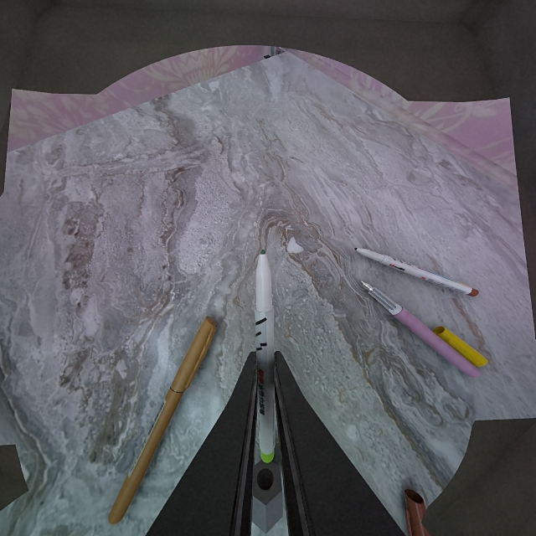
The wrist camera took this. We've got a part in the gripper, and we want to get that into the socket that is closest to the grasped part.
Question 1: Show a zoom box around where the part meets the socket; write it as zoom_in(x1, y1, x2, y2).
zoom_in(200, 396, 340, 536)
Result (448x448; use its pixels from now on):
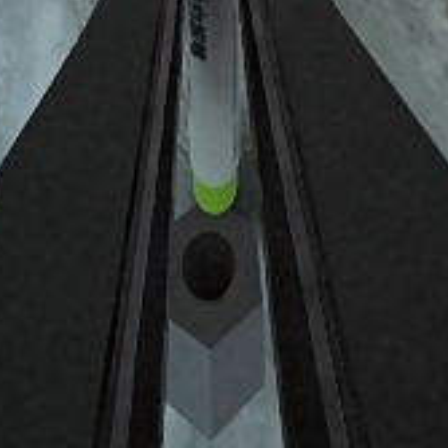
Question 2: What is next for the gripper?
Tilt the part's tail end 12 deg farther from the camera, pivoting on its leading end. Move the part 1.6 mm left and 2.7 mm farther from the camera. Then push it straight in.
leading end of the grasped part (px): (215, 185)
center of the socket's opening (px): (208, 264)
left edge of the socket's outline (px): (181, 265)
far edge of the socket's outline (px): (208, 231)
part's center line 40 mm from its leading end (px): (211, 18)
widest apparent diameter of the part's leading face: 57 px
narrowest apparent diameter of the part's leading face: 42 px
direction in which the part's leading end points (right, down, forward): [0.02, 0.99, 0.17]
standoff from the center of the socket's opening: 18.3 mm
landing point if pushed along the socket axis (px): (216, 281)
